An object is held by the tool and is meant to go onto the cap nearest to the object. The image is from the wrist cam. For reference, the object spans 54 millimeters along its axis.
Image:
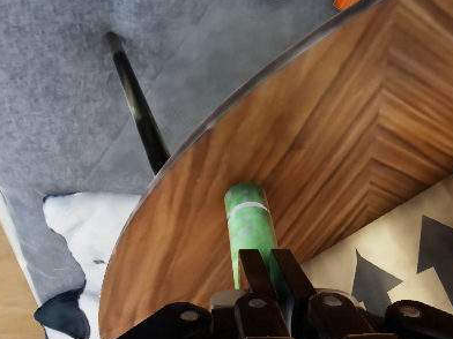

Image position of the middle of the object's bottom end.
(248, 214)

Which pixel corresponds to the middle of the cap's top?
(247, 210)

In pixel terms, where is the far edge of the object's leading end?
(251, 227)

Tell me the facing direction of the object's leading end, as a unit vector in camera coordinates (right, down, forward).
[-0.04, -0.67, 0.74]

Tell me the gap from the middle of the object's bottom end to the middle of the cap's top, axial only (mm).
3 mm

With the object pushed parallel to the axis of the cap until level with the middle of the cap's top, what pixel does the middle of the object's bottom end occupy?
(247, 208)

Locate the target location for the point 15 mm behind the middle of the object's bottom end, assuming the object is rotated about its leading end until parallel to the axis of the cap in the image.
(253, 242)
